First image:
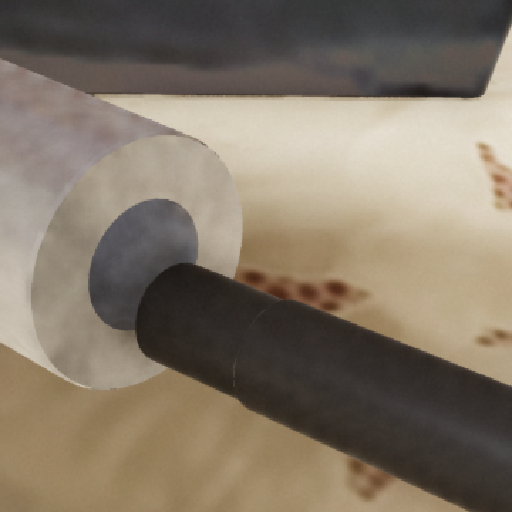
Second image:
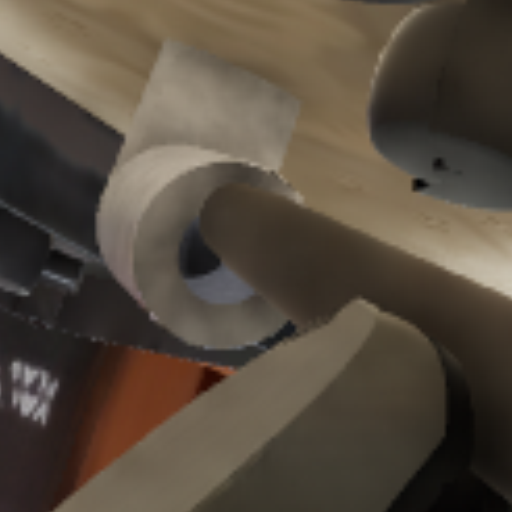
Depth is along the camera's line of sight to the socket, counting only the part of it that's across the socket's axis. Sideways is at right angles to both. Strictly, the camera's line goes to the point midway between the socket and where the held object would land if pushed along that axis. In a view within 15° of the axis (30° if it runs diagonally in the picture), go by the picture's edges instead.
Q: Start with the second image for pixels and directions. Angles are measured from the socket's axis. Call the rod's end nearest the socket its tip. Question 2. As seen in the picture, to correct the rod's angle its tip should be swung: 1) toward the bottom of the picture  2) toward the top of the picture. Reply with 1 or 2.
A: 1
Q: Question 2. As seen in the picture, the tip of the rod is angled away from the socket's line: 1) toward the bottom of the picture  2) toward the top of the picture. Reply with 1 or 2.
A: 2
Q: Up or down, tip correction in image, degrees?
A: Down 1.7°
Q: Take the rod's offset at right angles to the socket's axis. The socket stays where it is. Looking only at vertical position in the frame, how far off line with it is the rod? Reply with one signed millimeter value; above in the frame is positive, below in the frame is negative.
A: +6.0 mm
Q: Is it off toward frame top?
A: Yes
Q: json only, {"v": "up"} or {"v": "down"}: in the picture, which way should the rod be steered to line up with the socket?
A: {"v": "down"}
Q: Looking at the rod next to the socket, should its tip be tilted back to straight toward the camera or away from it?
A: Its tip should be tilted back toward the camera.
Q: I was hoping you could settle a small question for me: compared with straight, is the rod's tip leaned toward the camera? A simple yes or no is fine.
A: No
